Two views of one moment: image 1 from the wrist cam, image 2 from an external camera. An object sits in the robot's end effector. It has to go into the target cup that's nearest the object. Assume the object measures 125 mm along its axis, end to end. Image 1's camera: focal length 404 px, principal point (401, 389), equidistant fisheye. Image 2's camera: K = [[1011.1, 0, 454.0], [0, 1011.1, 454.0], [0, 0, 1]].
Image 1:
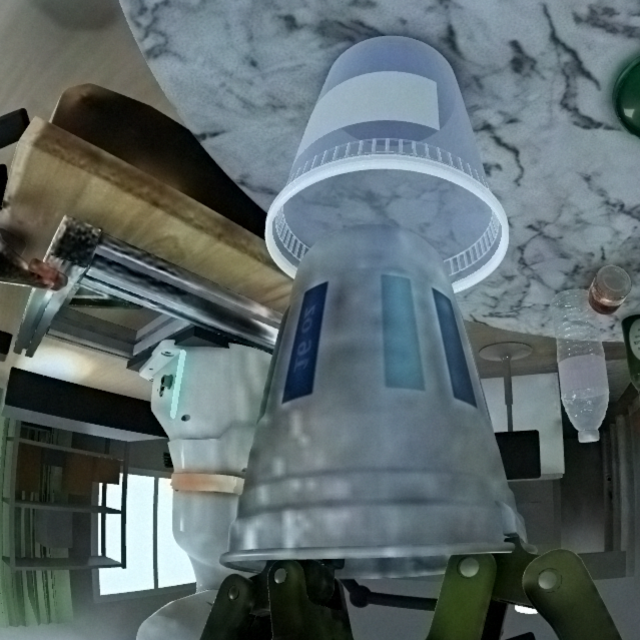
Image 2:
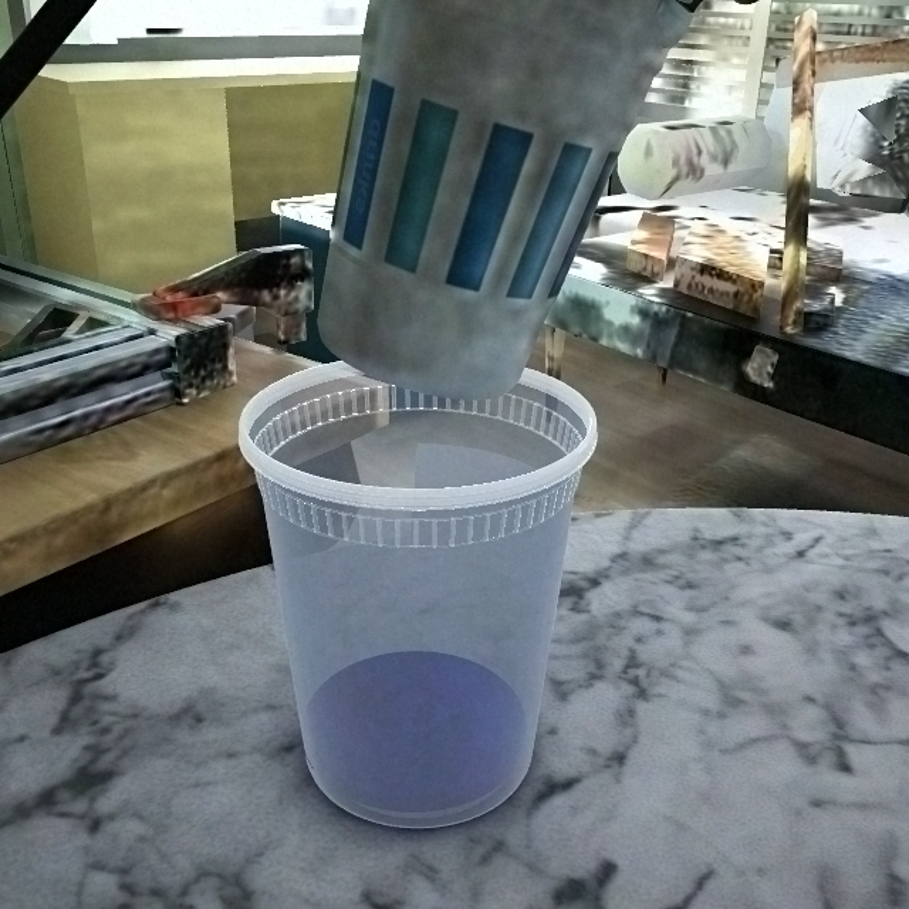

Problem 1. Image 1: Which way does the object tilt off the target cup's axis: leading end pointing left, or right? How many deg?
left, 2°
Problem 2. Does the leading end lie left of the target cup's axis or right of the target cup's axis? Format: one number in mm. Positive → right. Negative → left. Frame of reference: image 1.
-6.0
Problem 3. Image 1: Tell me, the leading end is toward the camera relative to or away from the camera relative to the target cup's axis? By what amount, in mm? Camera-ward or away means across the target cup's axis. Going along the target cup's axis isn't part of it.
toward, 0.3 mm
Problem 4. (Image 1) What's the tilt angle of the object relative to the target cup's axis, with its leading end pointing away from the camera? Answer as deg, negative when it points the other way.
16
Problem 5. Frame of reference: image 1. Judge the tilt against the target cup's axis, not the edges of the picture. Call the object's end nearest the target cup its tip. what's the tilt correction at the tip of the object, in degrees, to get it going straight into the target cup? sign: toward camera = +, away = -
+16°
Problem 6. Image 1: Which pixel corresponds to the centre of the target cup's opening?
(386, 250)
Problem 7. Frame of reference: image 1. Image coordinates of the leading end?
(372, 278)
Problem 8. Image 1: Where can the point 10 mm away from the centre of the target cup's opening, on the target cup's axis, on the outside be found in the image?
(385, 268)
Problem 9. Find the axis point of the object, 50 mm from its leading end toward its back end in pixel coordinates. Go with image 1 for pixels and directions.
(373, 370)
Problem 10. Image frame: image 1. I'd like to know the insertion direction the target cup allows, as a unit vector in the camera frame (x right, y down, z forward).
[0.00, -0.97, 0.25]
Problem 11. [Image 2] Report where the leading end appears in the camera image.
(415, 360)
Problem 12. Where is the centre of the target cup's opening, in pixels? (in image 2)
(418, 412)
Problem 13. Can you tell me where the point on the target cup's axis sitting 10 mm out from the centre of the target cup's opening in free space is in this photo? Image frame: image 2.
(418, 384)
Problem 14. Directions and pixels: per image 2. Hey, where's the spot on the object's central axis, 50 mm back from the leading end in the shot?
(460, 210)
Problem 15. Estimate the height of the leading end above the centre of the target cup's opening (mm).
16.1 mm
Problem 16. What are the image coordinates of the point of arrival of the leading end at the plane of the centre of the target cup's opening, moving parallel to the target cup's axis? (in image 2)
(415, 405)
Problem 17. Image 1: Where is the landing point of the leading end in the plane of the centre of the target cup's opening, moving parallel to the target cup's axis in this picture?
(373, 249)
